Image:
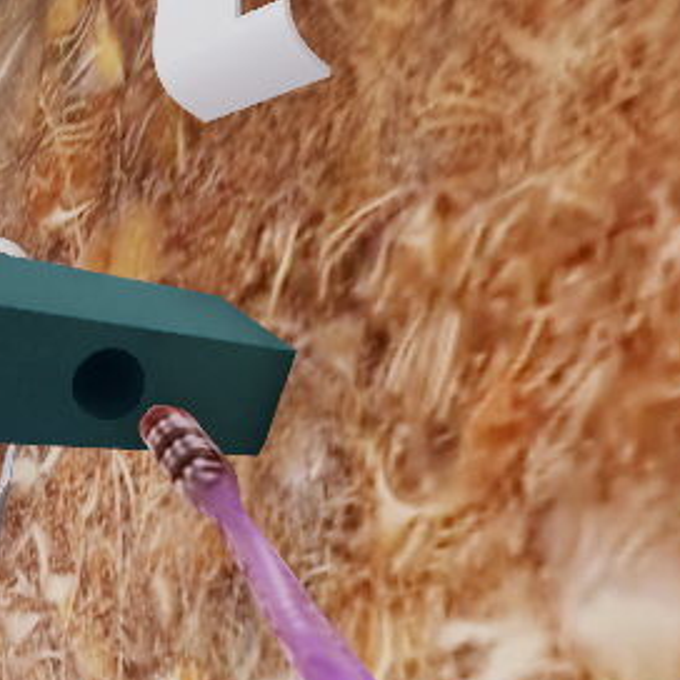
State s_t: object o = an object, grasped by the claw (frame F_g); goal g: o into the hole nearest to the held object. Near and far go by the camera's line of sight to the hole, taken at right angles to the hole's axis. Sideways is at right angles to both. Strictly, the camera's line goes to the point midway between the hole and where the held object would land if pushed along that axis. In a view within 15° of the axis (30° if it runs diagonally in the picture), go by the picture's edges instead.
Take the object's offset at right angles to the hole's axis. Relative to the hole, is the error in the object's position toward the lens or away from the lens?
Away from the lens

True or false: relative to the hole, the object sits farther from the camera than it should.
True

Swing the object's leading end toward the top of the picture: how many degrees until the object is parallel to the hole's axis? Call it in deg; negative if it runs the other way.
-9

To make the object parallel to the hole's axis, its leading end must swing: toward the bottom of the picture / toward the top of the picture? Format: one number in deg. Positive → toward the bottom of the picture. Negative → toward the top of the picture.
9

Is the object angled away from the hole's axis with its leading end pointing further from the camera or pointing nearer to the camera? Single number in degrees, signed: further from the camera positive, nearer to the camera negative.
3

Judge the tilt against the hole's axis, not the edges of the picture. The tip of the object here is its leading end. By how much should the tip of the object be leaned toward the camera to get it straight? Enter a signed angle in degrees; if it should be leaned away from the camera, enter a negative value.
3°
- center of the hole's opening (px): (109, 386)
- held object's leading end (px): (160, 417)
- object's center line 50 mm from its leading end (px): (251, 553)
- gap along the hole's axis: 16.5 mm
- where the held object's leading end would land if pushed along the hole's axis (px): (126, 386)
